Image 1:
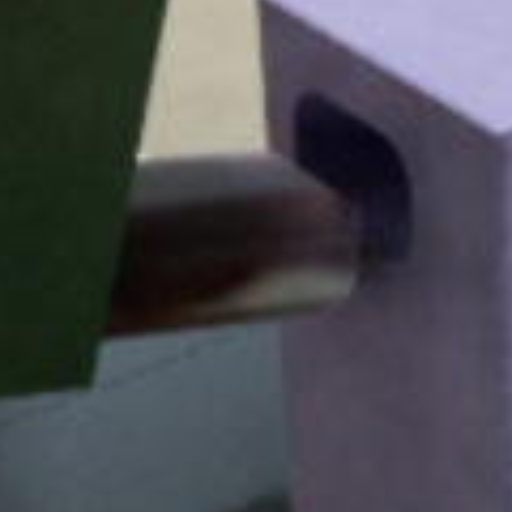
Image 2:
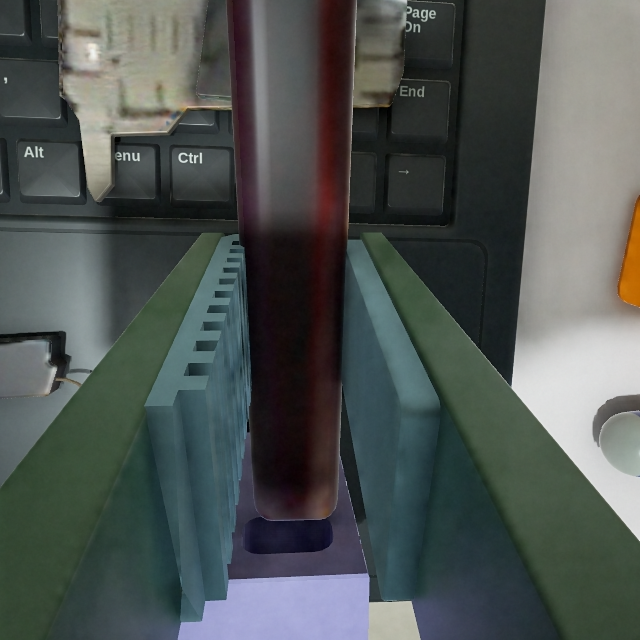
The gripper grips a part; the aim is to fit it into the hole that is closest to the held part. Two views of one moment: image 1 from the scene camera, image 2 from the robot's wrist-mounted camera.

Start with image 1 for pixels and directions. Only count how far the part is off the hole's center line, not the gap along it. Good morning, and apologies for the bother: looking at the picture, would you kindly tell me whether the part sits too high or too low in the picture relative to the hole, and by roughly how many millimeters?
Too low, by 3.3 mm
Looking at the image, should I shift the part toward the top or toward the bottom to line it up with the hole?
Shift it toward the top of the image.
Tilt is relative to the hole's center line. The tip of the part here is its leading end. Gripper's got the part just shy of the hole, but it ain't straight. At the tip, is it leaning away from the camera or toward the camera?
Away
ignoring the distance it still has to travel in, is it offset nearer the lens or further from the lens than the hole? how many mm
further from the lens, 4.3 mm
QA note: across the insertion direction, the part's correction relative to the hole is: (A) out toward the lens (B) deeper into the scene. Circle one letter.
A
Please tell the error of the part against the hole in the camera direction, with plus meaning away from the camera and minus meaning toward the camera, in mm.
+4.3 mm
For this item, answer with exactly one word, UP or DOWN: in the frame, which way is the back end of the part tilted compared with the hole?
UP
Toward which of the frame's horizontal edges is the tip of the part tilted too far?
Toward the bottom edge
